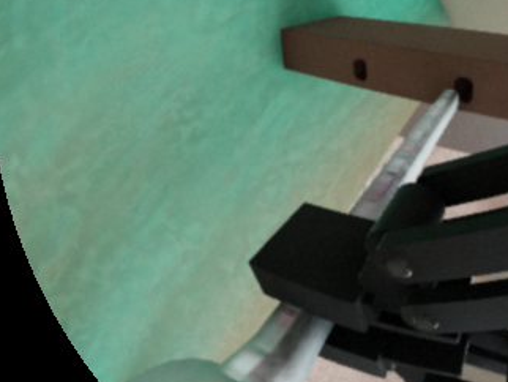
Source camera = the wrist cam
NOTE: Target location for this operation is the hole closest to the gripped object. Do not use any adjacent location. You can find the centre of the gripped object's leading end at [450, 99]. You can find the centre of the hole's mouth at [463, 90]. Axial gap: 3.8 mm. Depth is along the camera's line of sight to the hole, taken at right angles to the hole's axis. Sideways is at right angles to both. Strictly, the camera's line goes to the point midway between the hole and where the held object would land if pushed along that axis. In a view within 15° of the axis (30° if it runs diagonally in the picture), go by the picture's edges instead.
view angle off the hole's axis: 30.9°
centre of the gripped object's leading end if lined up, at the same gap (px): [459, 92]
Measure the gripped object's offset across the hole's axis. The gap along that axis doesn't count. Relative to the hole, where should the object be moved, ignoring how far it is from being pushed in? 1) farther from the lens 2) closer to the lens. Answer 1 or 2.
2
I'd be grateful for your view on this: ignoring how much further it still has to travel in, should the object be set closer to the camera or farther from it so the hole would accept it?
closer
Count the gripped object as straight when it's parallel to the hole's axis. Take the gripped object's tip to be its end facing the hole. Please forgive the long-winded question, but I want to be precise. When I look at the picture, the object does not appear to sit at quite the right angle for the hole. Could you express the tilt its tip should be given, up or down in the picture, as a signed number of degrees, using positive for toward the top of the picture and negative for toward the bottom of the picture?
-7.2°
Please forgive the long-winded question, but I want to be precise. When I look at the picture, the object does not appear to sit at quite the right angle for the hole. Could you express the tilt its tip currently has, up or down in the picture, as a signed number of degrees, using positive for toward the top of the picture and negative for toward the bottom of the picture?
+7.2°
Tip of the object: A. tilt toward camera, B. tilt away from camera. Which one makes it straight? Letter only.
A
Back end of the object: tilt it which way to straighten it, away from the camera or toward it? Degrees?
Away from the camera, 10.8°
